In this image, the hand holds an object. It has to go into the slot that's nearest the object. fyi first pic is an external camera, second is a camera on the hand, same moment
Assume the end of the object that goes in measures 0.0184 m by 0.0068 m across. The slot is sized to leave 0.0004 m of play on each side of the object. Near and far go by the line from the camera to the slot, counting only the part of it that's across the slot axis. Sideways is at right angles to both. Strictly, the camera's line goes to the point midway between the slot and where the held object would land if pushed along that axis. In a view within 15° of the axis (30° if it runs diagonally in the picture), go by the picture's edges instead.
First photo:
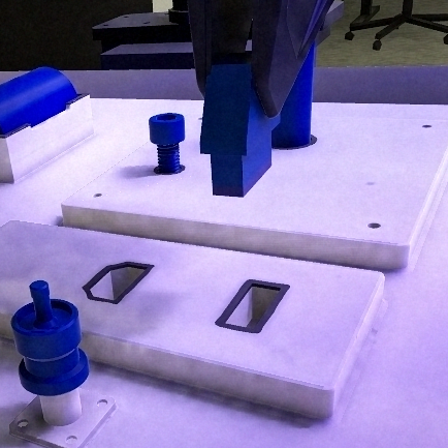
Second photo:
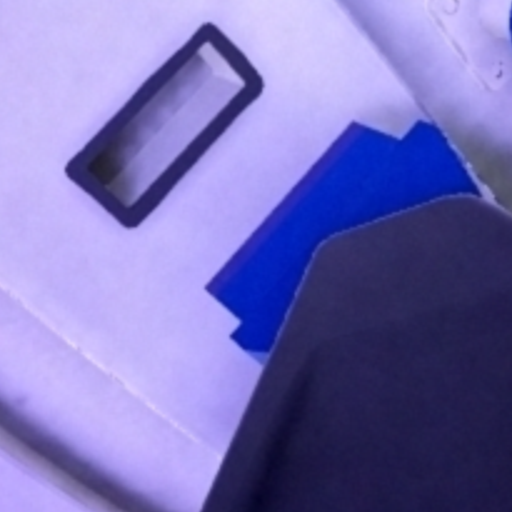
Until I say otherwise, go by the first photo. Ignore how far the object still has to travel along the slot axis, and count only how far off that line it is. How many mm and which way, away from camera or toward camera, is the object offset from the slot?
2 mm away from the camera.

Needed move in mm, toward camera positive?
2 mm

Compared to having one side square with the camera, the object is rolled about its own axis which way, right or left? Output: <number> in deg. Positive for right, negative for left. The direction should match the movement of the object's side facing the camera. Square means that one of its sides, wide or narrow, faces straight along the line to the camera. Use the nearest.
-21
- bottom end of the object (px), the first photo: (243,179)
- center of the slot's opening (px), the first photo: (253,304)
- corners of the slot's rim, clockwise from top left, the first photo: (251,282), (281,287), (254,329), (222,322)
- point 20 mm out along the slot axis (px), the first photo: (252,227)
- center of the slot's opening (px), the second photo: (169,125)
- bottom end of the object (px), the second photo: (303,227)
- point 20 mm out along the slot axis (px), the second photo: (241,168)
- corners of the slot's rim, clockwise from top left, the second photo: (208,38), (250,85), (131,211), (84,167)
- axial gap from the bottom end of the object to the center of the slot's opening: 31 mm
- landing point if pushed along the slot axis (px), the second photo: (177,147)
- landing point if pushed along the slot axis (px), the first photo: (244,300)

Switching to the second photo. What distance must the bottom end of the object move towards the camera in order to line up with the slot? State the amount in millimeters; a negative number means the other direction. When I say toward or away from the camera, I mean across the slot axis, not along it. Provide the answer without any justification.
2

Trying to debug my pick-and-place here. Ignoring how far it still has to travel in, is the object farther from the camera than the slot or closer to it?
Farther
